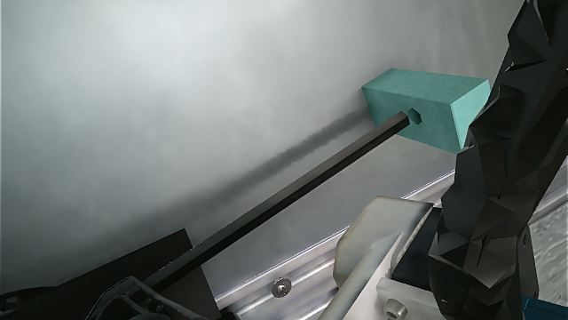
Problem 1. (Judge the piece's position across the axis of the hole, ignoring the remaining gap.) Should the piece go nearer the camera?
Yes

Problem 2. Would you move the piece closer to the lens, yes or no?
Yes

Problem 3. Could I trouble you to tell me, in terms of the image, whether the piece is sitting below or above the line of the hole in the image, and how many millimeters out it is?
Above, 2.2 mm

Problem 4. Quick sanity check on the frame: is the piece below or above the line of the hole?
Above
